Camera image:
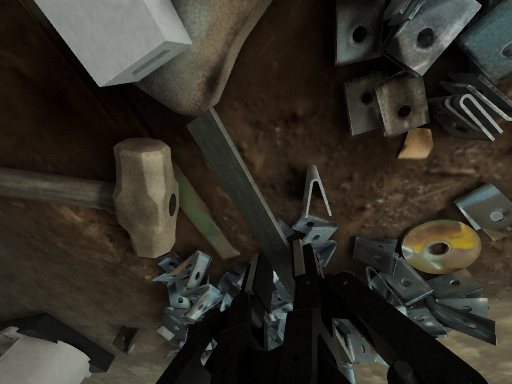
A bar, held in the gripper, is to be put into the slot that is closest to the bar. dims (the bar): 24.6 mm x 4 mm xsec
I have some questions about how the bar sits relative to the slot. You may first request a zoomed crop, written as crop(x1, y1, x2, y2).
crop(0, 0, 310, 310)
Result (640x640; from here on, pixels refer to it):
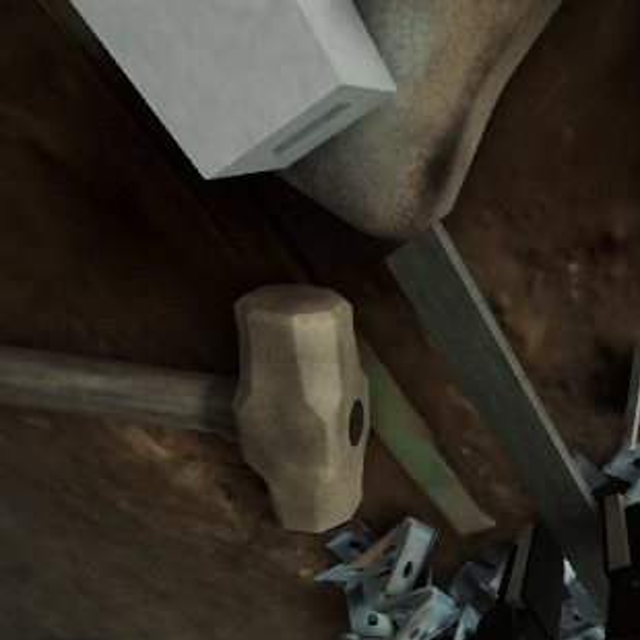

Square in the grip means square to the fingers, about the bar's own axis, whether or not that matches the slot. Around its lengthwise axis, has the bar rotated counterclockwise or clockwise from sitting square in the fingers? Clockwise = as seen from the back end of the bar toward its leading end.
counterclockwise

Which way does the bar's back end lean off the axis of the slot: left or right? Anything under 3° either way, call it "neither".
neither

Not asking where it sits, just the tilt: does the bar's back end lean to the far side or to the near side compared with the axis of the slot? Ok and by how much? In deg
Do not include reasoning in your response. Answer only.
near side, 10°

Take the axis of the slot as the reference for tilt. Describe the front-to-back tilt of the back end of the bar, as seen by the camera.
Leaning toward the camera

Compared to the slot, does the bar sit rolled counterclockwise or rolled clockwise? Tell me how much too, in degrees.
counterclockwise, 20°

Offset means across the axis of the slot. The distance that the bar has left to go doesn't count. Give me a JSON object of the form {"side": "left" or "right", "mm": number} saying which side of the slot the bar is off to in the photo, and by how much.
{"side": "right", "mm": 9.5}

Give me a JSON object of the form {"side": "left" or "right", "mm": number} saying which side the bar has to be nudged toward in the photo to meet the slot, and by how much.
{"side": "left", "mm": 9.5}
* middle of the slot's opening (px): [304, 132]
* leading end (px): [410, 240]
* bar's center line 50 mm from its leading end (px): [494, 384]
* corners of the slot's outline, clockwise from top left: [257, 159], [338, 103], [352, 104], [274, 157]
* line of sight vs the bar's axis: 82°
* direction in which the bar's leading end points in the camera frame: [-0.47, -0.84, -0.28]
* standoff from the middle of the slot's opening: 34.9 mm
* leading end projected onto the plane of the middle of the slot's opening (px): [336, 113]
